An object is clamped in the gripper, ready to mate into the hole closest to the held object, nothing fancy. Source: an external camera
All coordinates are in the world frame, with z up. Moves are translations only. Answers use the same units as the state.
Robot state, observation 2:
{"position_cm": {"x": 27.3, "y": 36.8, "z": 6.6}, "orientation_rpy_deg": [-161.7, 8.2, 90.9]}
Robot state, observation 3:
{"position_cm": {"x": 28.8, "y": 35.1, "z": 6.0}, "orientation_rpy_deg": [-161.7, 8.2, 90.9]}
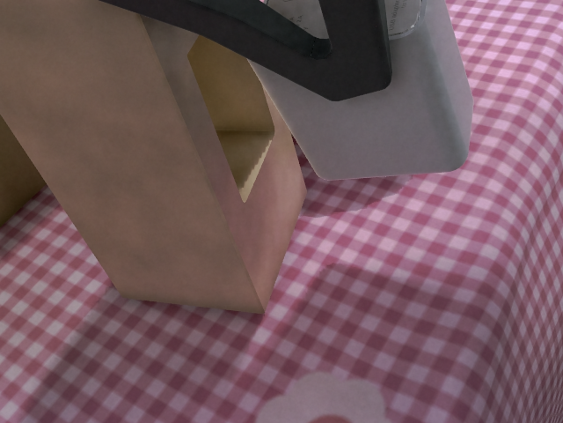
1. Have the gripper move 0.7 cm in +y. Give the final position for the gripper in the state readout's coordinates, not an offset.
{"x": 28.8, "y": 35.8, "z": 6.0}
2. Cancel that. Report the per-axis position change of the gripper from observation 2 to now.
{"x": 1.5, "y": -1.7, "z": -0.6}
